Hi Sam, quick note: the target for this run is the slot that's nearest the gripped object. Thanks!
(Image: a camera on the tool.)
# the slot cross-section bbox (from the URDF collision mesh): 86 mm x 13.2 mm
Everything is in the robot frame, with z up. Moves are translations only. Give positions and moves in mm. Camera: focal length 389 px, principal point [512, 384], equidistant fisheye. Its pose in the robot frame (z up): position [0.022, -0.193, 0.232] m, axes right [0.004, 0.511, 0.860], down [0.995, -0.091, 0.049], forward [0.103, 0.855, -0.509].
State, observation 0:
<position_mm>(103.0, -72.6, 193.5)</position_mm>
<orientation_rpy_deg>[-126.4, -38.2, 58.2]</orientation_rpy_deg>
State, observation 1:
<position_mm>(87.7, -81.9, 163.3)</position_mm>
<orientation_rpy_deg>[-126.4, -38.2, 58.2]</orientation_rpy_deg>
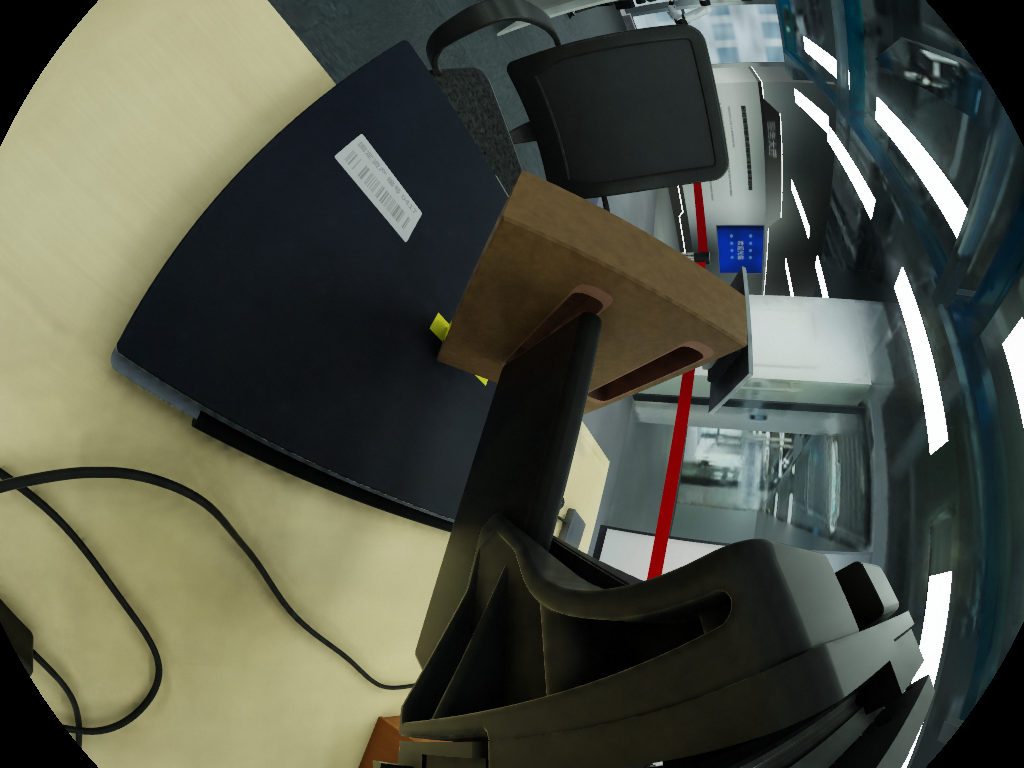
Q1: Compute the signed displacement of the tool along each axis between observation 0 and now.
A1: (-15.3, -9.3, -30.2)
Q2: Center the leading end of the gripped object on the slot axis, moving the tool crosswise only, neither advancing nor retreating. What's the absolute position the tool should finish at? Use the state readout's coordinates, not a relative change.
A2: (86.3, -84.3, 164.5)
